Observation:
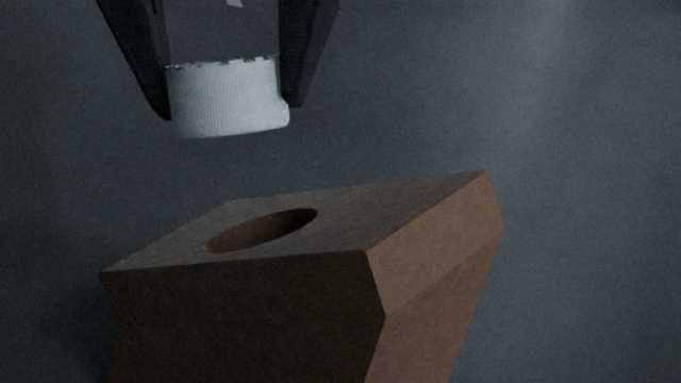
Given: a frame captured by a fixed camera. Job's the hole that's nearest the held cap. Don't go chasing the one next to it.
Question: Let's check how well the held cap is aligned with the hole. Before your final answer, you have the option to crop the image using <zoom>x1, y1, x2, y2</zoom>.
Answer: <zoom>90, 0, 440, 350</zoom>
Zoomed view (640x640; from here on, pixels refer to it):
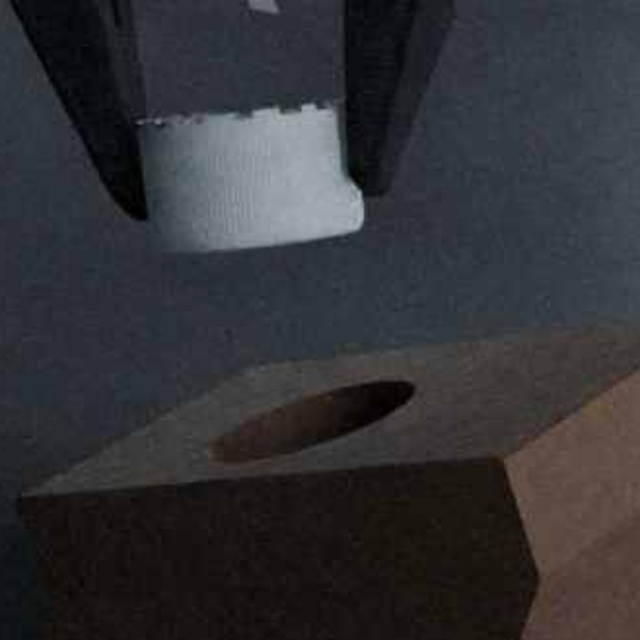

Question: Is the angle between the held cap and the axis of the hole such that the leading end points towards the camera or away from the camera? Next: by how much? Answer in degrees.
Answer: Towards, 5 degrees

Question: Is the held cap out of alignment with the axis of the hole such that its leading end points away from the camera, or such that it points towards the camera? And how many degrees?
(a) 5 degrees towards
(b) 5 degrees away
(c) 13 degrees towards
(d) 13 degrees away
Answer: a

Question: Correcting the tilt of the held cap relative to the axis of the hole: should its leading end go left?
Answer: No

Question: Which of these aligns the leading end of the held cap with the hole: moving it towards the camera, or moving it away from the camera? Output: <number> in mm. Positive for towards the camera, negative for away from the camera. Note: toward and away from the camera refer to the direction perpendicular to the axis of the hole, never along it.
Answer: -2

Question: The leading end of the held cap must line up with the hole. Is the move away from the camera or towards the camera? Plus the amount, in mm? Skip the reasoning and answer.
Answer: Away, 2 mm
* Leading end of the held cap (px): [259, 240]
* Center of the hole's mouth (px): [311, 420]
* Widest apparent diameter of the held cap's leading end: 211 px
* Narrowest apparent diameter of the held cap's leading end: 15 px
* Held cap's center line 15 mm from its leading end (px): [246, 133]
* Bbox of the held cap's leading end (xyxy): [153, 227, 363, 254]
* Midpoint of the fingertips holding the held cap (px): [249, 198]
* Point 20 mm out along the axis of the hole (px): [268, 289]
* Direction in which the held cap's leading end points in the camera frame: [0.10, 0.99, 0.12]
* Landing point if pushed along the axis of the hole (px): [318, 421]
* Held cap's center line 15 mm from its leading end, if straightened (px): [225, 138]
